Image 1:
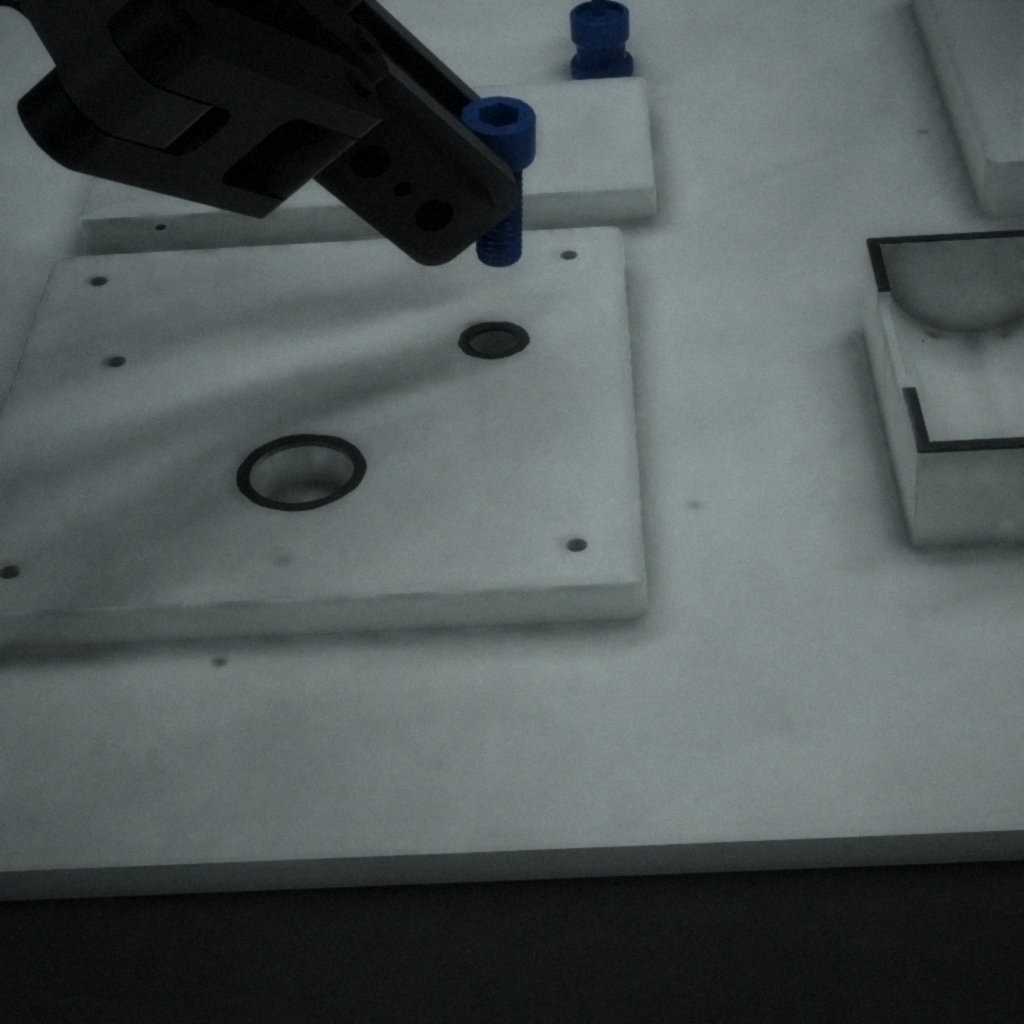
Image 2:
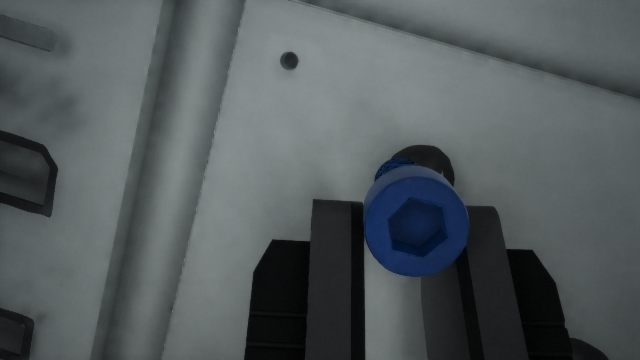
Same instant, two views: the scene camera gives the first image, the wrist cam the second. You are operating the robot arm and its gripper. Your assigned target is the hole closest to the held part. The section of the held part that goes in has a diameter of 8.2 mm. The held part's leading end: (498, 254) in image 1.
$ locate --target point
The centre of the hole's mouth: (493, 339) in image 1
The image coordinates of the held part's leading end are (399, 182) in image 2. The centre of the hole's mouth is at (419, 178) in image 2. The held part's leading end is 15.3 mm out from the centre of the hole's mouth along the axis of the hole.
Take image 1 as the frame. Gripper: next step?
Swing the held part's back end 4° to the left and 5° away from the viewer, pivoting on its leading end. Shift the held part 2 mm to the left and 4 mm toward the viewer. Then slide it straight in.
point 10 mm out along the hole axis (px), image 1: (489, 292)
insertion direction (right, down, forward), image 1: [0.07, 0.80, 0.60]
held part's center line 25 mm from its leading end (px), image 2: (411, 220)
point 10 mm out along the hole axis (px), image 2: (419, 192)
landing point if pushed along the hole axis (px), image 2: (402, 162)
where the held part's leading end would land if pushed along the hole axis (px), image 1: (504, 327)
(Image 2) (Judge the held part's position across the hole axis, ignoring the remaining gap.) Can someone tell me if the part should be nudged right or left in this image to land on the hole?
It should be nudged right.
